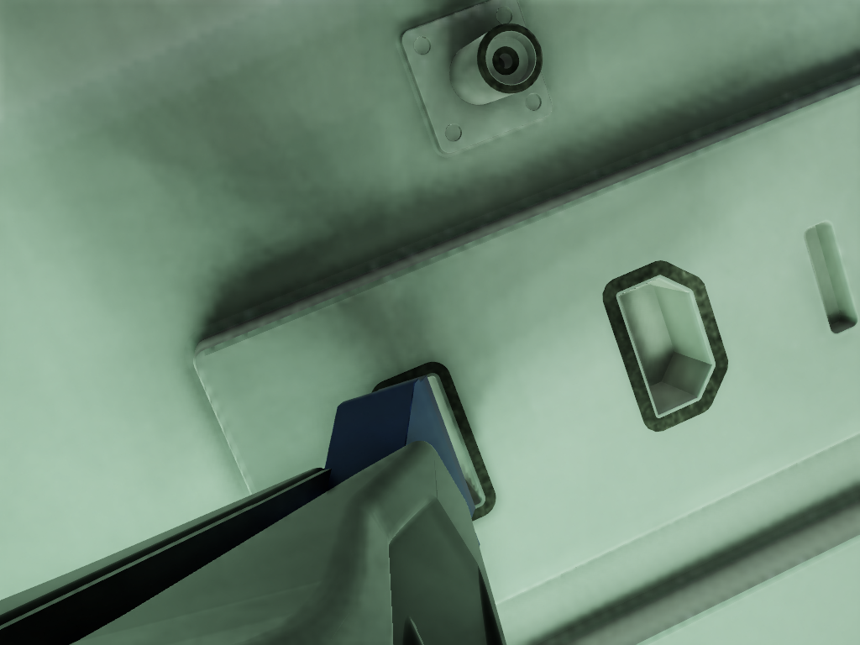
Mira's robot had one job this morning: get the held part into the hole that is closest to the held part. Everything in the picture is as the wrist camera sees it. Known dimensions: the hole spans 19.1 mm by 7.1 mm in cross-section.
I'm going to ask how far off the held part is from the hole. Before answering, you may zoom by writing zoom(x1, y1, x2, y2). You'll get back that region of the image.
zoom(290, 220, 620, 550)
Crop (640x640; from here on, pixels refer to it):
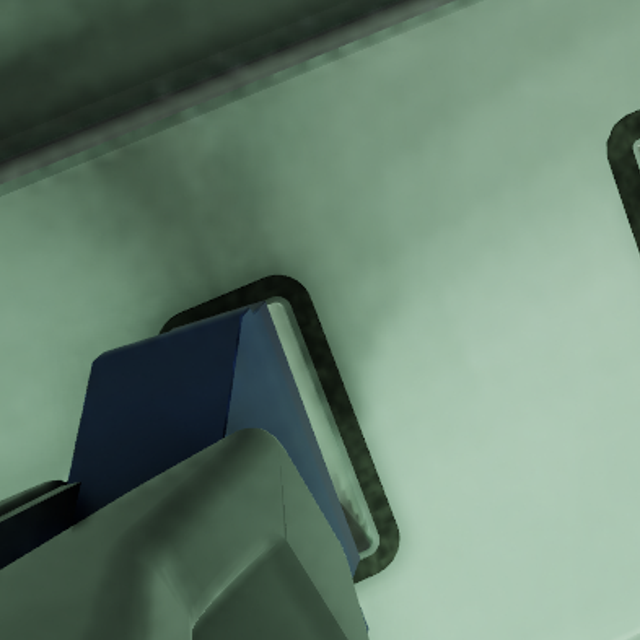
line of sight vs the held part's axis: 21 degrees
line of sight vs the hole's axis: 20 degrees
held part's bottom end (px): x=266, y=444
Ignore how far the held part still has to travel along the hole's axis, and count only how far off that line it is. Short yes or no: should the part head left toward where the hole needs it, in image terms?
No
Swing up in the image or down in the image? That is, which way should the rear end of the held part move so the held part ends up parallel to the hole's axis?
up
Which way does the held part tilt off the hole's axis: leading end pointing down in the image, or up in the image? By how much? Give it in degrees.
up, 2 degrees
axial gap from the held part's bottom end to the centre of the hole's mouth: 8.5 mm
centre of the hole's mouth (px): x=279, y=445
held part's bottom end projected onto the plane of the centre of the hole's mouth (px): x=240, y=412
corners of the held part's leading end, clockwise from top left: x=170, y=329, x=264, y=298, x=361, y=559, x=267, y=586
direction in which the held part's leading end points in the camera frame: [0.20, -0.16, 0.97]
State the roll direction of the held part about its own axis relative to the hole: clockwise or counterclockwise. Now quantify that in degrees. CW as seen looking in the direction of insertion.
clockwise, 1 degree
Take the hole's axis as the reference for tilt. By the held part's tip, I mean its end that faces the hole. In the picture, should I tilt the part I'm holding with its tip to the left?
Yes
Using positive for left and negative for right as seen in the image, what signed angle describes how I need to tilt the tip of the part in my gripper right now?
24°
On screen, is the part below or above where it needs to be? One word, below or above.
above
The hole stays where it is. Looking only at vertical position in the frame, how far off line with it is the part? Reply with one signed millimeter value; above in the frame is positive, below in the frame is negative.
+2.6 mm
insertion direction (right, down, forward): [-0.21, -0.13, 0.97]
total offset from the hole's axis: 3.8 mm
